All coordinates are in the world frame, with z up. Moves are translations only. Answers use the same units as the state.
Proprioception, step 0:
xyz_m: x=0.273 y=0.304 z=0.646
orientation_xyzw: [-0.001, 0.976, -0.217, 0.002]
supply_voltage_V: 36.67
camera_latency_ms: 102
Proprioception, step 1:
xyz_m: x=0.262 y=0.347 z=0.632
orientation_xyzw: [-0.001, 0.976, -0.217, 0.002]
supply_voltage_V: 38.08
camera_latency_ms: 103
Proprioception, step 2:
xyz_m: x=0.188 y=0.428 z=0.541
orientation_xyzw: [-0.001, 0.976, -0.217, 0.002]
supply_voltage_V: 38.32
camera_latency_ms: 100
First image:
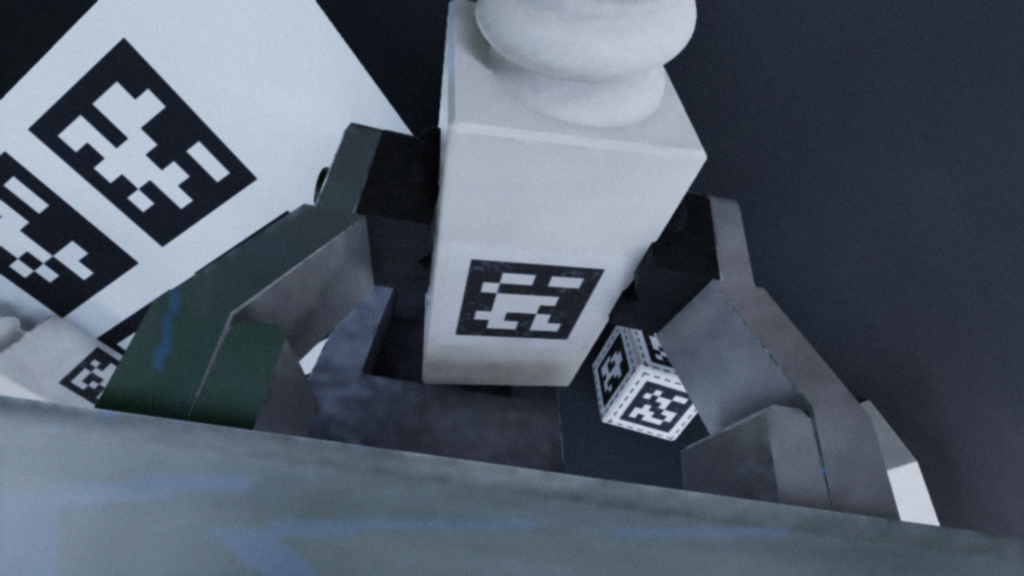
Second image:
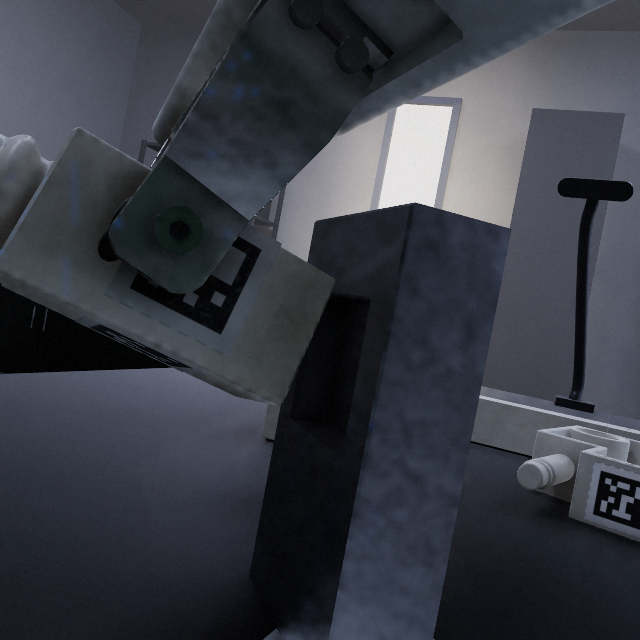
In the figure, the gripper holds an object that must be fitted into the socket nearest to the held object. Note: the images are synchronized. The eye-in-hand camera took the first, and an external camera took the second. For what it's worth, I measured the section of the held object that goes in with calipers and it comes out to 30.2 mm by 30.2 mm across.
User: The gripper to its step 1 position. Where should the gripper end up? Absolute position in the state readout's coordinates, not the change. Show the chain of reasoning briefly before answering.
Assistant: Now at x=0.188 y=0.428 z=0.541
Move by x=0.074 y=-0.081 z=0.091
x: 0.188 + 0.074 = 0.262
y: 0.428 - 0.081 = 0.347
z: 0.541 + 0.091 = 0.632
Answer: x=0.262 y=0.347 z=0.632

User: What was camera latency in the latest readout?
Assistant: 100 ms
